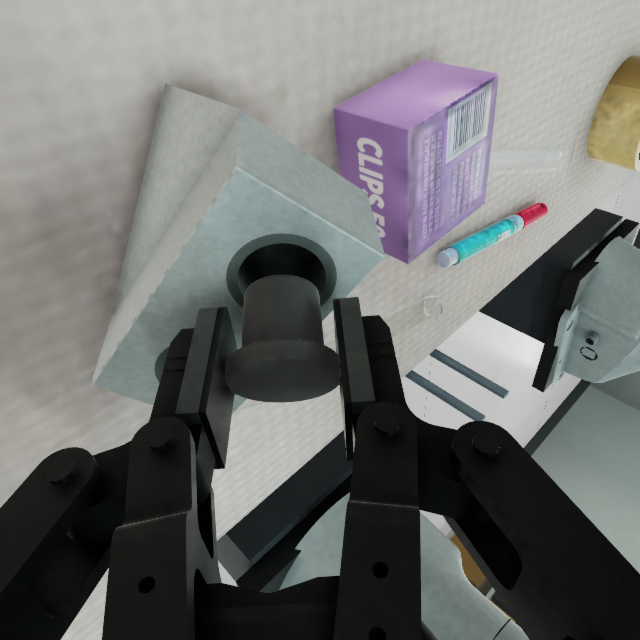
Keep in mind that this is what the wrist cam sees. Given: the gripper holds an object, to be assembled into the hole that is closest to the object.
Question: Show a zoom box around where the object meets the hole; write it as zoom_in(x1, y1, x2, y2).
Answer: zoom_in(140, 210, 400, 470)
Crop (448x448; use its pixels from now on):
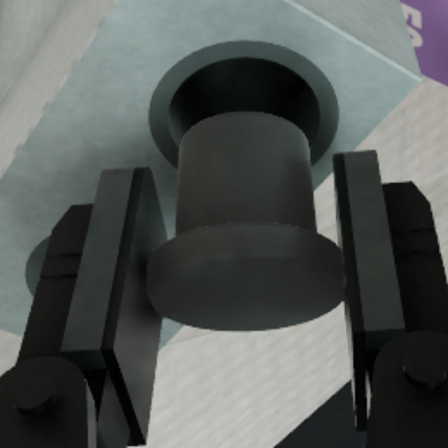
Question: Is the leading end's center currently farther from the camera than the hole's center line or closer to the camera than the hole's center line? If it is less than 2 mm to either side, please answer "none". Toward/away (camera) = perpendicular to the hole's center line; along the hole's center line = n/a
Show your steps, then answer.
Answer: Leading end at [244, 143], hole at [244, 120]
Gap along the axis ≈ 6.3 mm
Pushed straight in, it lands at [243, 119]
Its miss has a component of 0.8 px closer to the camera
Scale that way ≈ 4.6 px/mm
Offset = 0.8 / 4.6 = 0.2 mm
Answer: none
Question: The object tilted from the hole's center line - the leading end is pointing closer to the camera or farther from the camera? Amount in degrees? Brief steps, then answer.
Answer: If it were straight, the object would be seen about 40° from end-on
It's seen about 58° from end-on
Its tail end leans 58 - 40 = 18° farther from the camera, so its leading end points closer to the camera
Answer: 18° closer
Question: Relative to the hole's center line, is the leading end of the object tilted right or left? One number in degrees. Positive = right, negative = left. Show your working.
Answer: Leading end at [244, 143]
20 mm back along its center line: [246, 253]
If it were straight, that would be at [247, 229]
The difference has a component of 2.0 px left
At about 6.6 px/mm, that's 2.0 / 6.6 = 0.3 mm
Its tail end leans asin(0.3 / 20) = 1° that way, so its leading end points right
Answer: +1
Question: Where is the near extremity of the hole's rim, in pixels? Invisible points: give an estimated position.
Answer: [242, 57]
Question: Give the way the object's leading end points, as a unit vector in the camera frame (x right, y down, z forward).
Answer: [-0.06, -0.87, 0.48]
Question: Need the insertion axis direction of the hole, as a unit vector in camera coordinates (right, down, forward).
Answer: [-0.08, -0.68, 0.73]
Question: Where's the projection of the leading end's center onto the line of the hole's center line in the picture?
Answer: [245, 144]
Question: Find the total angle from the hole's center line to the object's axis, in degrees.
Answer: 18
